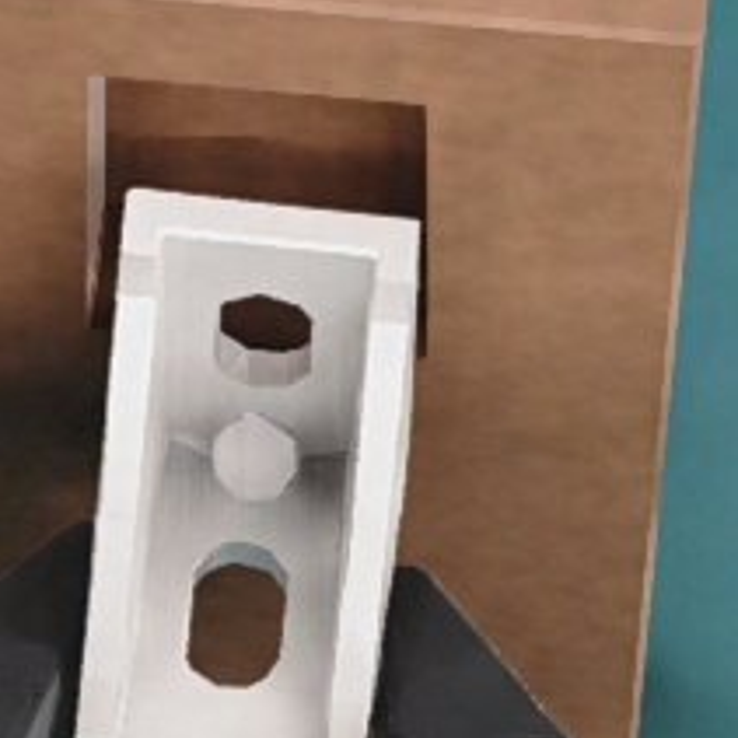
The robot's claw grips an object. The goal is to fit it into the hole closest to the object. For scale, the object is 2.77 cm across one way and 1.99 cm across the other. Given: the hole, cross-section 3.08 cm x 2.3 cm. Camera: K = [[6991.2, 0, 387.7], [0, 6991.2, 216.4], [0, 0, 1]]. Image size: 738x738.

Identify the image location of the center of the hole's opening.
x=256, y=220
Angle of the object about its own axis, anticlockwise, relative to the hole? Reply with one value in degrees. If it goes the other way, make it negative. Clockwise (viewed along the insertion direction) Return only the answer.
-2
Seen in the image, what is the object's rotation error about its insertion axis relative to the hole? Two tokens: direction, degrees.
clockwise 2
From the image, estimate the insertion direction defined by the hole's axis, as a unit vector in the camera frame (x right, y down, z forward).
[0.10, -0.84, 0.54]
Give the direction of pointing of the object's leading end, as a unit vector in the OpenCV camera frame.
[0.10, -0.83, 0.56]
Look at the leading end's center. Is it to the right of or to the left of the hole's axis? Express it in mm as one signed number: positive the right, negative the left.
+1.5
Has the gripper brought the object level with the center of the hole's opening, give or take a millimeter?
no
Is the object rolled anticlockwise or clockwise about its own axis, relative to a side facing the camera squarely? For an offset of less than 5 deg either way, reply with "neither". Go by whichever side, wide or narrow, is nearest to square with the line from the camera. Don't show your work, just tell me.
neither
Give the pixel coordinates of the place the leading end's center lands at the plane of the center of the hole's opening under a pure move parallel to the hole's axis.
x=276, y=244
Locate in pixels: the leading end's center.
x=266, y=321
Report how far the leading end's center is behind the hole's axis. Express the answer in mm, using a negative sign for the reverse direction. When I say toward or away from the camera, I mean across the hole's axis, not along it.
+2.6
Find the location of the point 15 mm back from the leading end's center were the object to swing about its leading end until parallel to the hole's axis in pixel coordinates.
x=241, y=518
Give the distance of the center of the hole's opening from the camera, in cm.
45.7 cm
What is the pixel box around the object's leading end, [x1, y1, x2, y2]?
[113, 186, 428, 448]
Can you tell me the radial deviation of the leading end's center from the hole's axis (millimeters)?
3.0
